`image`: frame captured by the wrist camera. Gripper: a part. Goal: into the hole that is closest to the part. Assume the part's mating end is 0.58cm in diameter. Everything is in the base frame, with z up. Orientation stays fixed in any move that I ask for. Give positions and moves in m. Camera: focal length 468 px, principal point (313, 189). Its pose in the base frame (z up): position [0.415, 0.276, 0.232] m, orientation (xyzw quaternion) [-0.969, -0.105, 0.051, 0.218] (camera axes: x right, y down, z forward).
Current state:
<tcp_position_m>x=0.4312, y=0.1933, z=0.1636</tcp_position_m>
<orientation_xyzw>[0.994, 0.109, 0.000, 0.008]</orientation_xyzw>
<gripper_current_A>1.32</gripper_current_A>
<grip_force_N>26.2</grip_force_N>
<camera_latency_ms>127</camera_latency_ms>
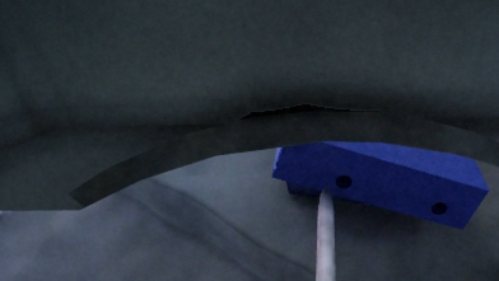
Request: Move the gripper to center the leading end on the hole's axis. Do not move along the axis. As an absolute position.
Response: x=0.4384, y=0.1937, z=0.1613
